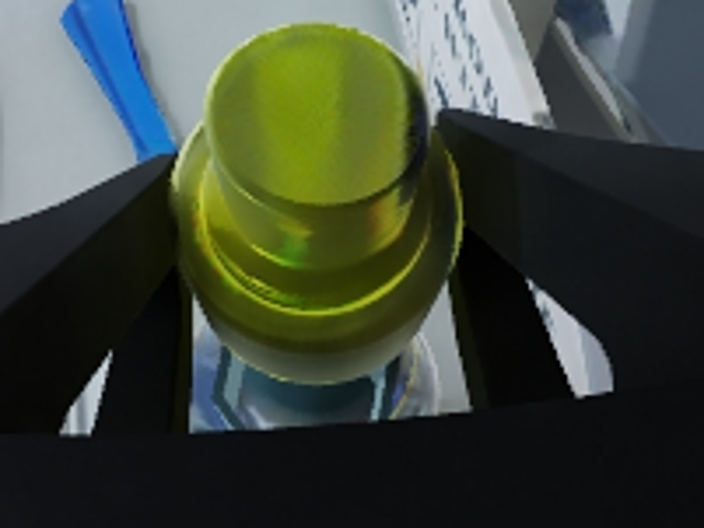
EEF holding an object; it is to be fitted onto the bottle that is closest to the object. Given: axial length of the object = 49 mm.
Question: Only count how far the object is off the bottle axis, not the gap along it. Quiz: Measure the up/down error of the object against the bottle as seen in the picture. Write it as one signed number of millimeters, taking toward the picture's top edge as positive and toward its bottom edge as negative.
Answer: +11.2 mm
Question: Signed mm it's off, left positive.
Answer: -1.1 mm
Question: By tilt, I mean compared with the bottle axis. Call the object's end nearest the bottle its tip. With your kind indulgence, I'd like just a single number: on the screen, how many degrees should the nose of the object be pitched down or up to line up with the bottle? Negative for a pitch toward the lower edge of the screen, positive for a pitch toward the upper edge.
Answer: -2°
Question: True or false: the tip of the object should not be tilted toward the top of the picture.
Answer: True
